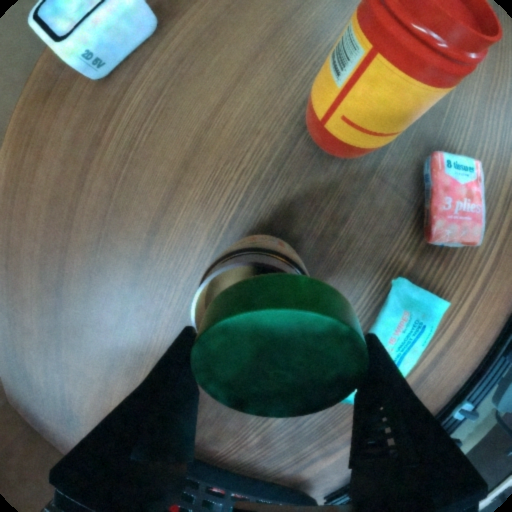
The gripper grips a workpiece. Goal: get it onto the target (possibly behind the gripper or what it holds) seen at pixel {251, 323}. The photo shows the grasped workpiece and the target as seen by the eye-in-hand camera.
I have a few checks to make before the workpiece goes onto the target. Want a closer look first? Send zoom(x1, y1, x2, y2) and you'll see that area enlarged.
zoom(110, 180, 410, 480)
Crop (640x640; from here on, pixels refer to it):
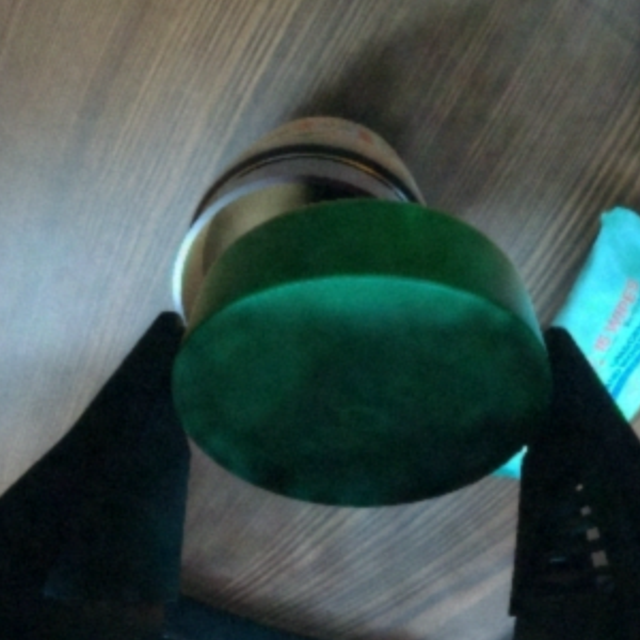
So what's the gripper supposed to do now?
Swing the workpiece's back end 14 degrees to the near side, pivoting on its leading end. Shift the workpiece 1.32 cm left and 0.15 cm to the near side. Then guide it straight on.
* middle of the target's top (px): (302, 306)
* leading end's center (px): (362, 345)
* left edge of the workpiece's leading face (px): (196, 328)
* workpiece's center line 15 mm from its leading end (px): (361, 403)
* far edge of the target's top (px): (296, 410)
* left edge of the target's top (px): (172, 291)
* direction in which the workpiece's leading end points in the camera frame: [0.09, -0.42, 0.90]
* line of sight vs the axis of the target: 28 degrees
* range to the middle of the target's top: 11.4 cm
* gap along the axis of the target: 1.19 cm
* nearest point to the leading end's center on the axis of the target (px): (296, 333)
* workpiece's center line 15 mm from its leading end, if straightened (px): (363, 389)
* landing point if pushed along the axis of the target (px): (361, 317)
